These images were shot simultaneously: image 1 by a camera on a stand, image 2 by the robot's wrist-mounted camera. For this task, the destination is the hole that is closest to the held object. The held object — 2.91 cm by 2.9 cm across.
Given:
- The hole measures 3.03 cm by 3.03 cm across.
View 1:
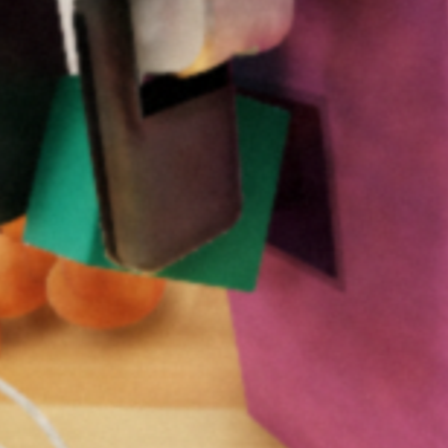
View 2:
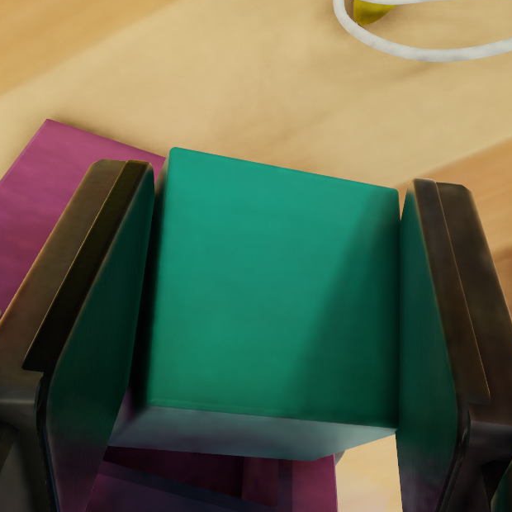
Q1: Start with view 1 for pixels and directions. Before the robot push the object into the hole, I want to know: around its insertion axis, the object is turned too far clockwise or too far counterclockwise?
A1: Too far counterclockwise

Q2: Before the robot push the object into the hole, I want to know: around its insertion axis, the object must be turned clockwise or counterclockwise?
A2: Clockwise

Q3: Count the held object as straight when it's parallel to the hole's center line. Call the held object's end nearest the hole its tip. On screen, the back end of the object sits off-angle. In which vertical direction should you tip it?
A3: Down

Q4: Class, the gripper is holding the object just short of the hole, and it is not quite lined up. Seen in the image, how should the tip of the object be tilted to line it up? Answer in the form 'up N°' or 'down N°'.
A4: up 30°

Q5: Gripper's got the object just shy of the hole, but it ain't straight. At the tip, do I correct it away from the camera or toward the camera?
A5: Toward

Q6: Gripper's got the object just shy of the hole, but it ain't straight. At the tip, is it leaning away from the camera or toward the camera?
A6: Away

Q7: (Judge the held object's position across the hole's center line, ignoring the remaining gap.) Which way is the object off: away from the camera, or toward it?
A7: away

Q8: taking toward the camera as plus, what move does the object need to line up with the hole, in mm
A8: +2.9 mm
